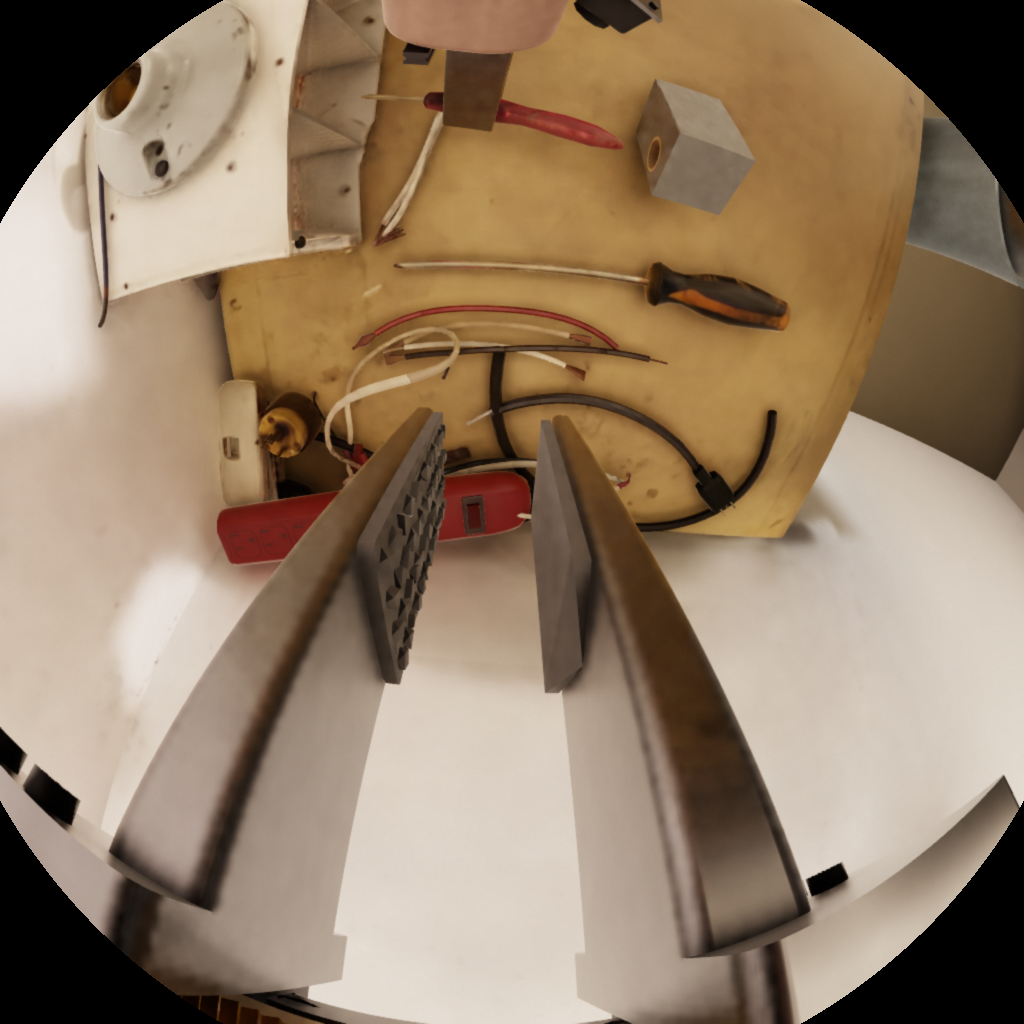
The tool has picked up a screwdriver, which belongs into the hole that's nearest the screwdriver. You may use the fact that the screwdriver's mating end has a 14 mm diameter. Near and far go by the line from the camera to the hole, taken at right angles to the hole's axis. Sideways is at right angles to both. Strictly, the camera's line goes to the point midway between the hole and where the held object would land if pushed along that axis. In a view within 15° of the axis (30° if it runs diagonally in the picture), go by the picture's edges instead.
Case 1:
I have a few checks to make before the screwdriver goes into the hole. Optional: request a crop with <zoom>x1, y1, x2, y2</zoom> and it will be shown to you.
<zoom>490, 70, 690, 270</zoom>
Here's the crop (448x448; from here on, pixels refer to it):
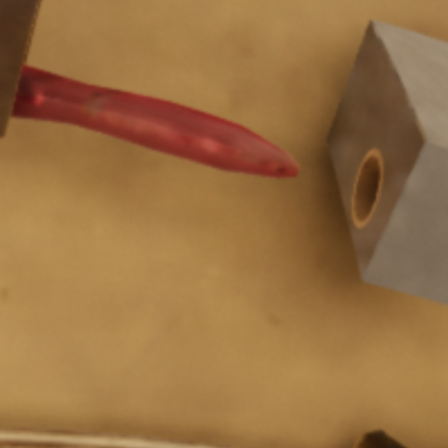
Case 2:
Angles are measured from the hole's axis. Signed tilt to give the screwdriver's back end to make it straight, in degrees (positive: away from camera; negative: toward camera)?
+4°
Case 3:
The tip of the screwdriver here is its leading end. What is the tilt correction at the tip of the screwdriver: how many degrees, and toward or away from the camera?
4° toward the camera
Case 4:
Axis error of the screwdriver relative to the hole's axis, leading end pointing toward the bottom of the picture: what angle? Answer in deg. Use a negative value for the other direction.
10
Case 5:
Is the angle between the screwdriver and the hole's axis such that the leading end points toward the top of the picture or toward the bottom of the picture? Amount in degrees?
down, 10°
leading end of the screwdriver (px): (296, 170)
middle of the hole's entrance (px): (366, 188)
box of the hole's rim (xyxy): [354, 155, 380, 221]
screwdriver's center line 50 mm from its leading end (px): (100, 109)
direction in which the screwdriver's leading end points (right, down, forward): [0.97, 0.11, 0.22]
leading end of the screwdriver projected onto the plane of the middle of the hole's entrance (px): (366, 187)
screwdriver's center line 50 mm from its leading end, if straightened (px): (93, 139)
